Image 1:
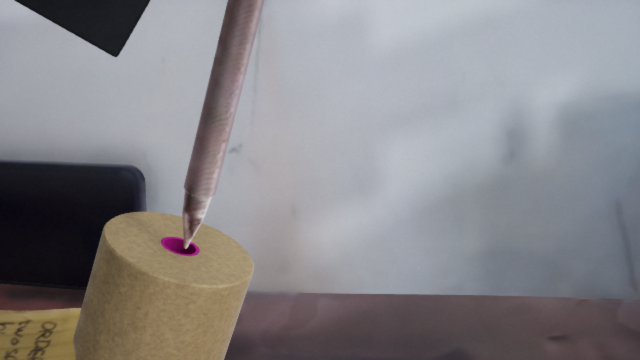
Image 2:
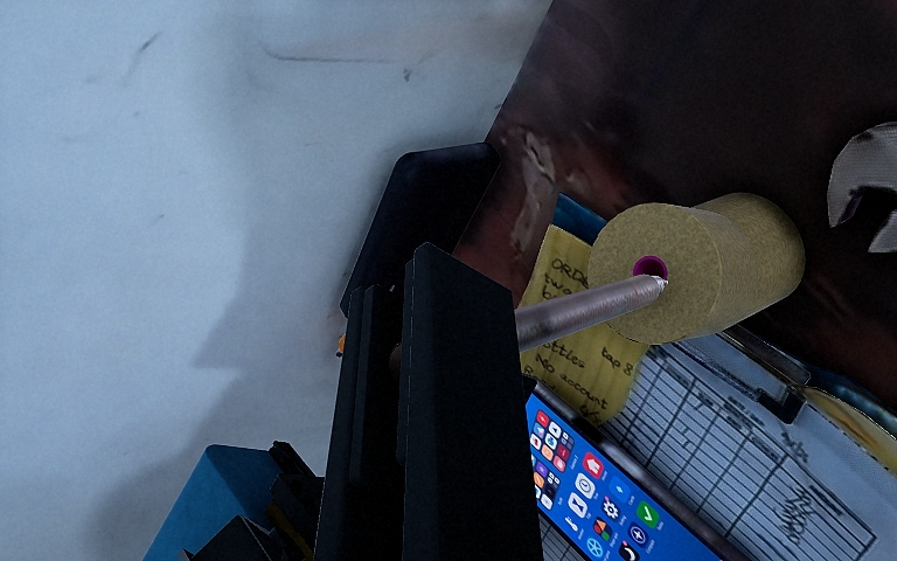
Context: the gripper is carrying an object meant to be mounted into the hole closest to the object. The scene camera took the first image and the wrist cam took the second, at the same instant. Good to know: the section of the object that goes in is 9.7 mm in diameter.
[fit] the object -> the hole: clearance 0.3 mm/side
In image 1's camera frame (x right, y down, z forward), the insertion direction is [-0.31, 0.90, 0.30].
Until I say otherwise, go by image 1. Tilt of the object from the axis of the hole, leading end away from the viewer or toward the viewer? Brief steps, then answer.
If it were straight, the object would be seen about 66° from end-on
It's seen about 60° from end-on
Its tail end leans 66 - 60 = 6° toward the viewer, so its leading end points away from the viewer
Answer: away
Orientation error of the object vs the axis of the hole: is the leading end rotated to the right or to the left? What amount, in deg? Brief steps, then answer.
Leading end at (185, 247)
50 mm back along its center line: (221, 100)
If it were straight, that would be at (231, 98)
The difference has a component of 8.4 px to the left
At about 3.47 px/mm, that's 8.4 / 3.47 = 2.4 mm
Its tail end leans asin(2.4 / 50) = 3° that way, so its leading end points to the right
Answer: right, 3 degrees
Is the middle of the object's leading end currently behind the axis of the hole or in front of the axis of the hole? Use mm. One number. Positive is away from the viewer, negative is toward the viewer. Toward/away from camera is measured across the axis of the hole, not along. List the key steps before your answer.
Image 1: leading end at (185, 247), hole at (180, 246)
Image 2: leading end at (666, 282), hole at (649, 273)
Let g be the gap along the axis, d the offset away from image 1's camera, and s the offset to the right in image 1
s ≈ 1.7 mm
In image 1 it looks -0.1 mm out along the axis: 0.91 g + 0.41 d = -0.1
In image 2 it looks -5.4 mm out along the axis: 0.4 g + 0.77 d - 0.5 s = -5.4
Solving: g = 3.3 mm, d = -7.6 mm
Answer: -7.6
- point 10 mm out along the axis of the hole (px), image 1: (188, 218)
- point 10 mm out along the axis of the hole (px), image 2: (637, 274)
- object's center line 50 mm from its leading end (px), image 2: (606, 301)
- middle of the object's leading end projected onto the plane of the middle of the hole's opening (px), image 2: (670, 282)
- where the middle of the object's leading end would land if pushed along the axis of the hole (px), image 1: (182, 257)
